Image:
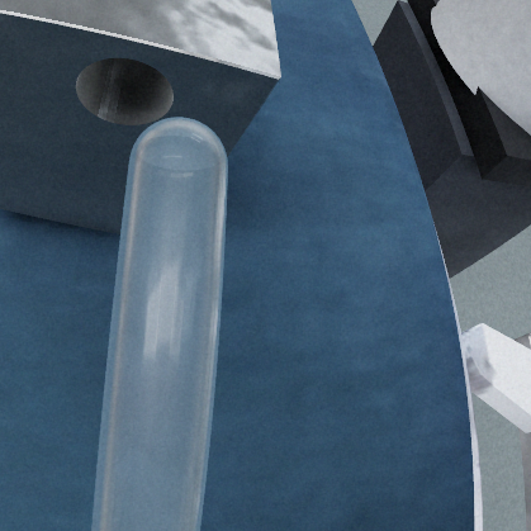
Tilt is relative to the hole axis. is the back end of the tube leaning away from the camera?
yes
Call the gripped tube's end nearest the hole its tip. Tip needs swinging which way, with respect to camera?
Away from the camera.
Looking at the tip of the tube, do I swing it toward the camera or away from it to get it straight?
Away
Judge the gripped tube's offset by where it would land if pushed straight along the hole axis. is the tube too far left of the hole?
no
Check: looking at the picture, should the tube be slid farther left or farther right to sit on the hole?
Farther left
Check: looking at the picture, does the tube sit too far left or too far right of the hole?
Too far right
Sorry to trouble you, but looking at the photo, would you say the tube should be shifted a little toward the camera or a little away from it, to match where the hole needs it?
toward
